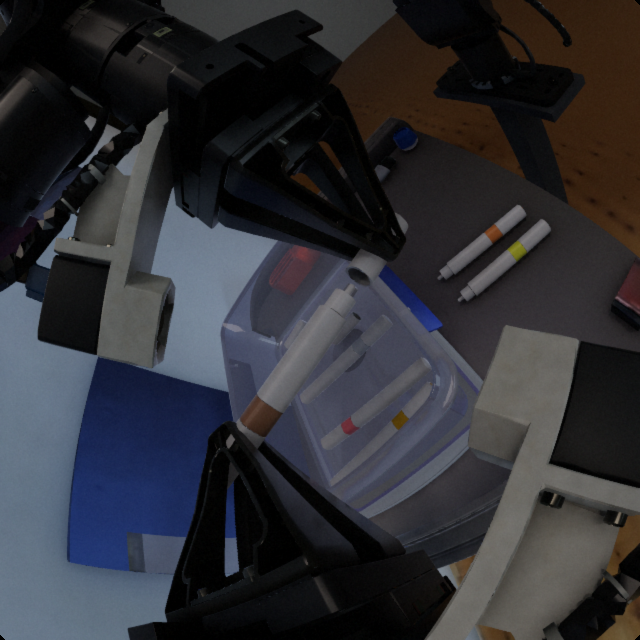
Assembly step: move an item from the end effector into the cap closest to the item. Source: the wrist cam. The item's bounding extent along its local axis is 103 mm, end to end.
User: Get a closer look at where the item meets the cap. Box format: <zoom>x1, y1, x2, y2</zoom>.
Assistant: <zoom>270, 230, 400, 360</zoom>
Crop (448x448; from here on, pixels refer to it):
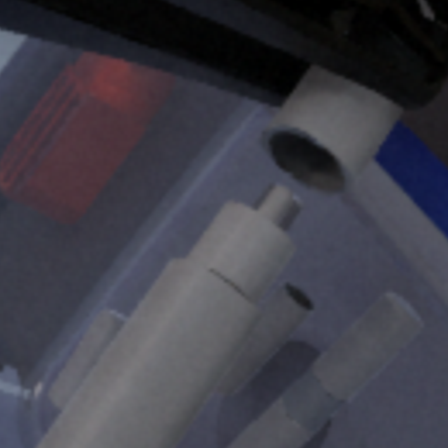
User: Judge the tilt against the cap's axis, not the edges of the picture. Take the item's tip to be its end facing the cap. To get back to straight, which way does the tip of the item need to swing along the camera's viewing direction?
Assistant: Away from the camera
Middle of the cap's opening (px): [306, 161]
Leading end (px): [287, 188]
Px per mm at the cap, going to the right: 8.0
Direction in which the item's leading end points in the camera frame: [0.57, -0.80, 0.18]
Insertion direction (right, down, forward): [0.55, -0.79, 0.27]
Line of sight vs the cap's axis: 64 deg
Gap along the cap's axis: 4.5 mm
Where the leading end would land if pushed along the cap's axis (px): [306, 161]
